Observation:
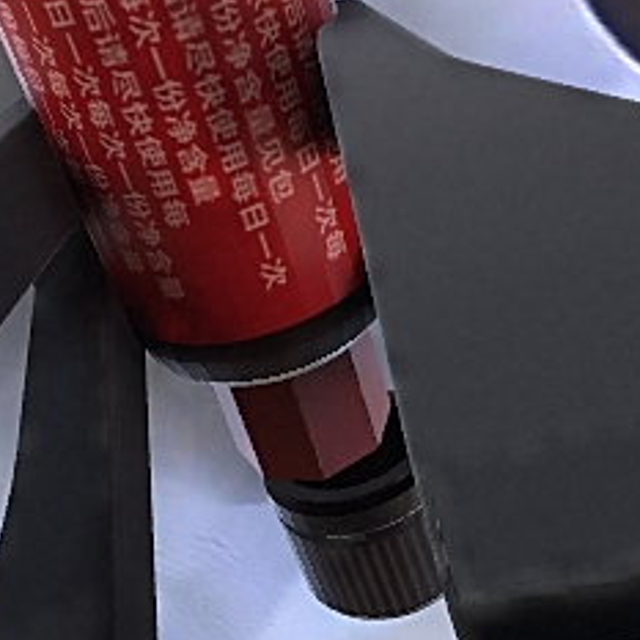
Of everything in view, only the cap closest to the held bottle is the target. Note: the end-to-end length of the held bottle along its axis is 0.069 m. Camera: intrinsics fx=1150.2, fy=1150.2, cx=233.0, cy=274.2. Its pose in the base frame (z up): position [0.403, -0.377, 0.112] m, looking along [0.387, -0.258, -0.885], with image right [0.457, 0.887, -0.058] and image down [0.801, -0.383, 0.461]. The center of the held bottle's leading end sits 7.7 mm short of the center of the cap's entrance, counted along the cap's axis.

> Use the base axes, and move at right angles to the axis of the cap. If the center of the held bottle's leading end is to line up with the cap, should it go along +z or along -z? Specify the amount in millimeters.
-z, 6.9 mm
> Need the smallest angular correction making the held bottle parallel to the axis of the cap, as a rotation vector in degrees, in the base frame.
[-1, -5, 3]
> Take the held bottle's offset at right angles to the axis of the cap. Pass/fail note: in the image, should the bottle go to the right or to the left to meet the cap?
To the right
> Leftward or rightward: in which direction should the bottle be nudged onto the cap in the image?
Rightward
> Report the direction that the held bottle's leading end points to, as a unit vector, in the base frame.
[0.98, -0.18, -0.10]
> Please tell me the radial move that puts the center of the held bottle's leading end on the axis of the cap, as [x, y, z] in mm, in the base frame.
[0.2, 1.5, -6.9]
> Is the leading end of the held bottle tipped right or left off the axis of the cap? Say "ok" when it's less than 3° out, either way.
ok
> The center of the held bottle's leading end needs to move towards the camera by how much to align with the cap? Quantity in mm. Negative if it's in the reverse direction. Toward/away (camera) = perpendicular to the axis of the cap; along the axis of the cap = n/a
-6.5
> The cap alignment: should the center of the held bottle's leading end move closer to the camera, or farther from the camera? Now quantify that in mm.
farther, 6.5 mm
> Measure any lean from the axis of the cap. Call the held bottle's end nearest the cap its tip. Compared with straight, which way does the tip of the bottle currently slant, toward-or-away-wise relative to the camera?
Away from the camera
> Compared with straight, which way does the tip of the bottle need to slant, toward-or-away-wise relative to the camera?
Toward the camera
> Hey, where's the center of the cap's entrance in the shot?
x=349, y=442
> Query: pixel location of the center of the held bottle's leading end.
x=313, y=426
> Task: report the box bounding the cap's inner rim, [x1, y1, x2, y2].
[281, 398, 419, 491]
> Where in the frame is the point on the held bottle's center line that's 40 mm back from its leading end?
x=181, y=50
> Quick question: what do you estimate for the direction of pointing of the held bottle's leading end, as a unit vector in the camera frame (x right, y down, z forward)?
[0.30, 0.81, 0.51]
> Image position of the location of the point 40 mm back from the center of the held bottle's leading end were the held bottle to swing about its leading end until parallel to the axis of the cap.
x=165, y=41
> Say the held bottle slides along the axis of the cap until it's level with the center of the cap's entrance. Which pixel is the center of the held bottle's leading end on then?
x=337, y=487
